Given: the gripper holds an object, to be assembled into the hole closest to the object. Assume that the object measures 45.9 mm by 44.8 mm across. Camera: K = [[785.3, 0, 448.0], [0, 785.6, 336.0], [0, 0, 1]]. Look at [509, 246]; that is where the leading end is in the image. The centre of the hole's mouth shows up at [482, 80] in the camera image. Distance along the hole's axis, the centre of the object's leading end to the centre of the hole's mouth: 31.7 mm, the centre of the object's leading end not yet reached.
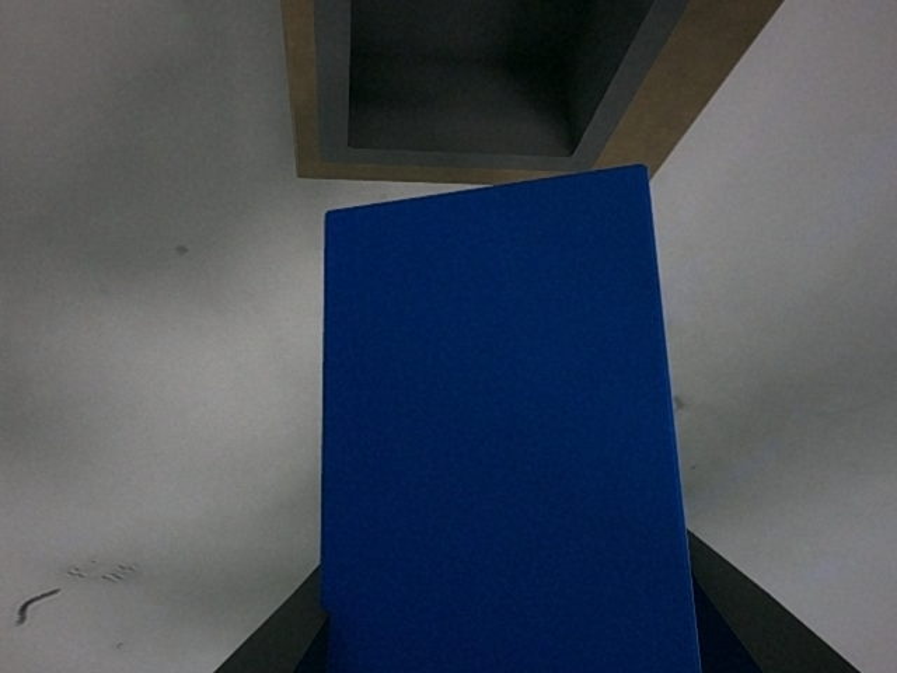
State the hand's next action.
Swing the object's rear end 3° toward the camera, pivoting on its leading end. Roll it 23° clockwise, as seen from its rear end. Shift the object 2.8 mm left. Then push it straight in.

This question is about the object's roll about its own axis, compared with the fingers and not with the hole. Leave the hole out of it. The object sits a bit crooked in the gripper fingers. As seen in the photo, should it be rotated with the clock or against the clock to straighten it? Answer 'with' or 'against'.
with

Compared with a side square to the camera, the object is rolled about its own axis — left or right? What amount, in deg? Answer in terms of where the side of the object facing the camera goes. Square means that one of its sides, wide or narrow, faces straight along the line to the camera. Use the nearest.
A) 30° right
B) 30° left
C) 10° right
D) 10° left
D
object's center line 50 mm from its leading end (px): [526, 570]
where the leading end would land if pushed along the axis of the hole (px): [498, 80]
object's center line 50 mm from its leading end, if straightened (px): [531, 570]
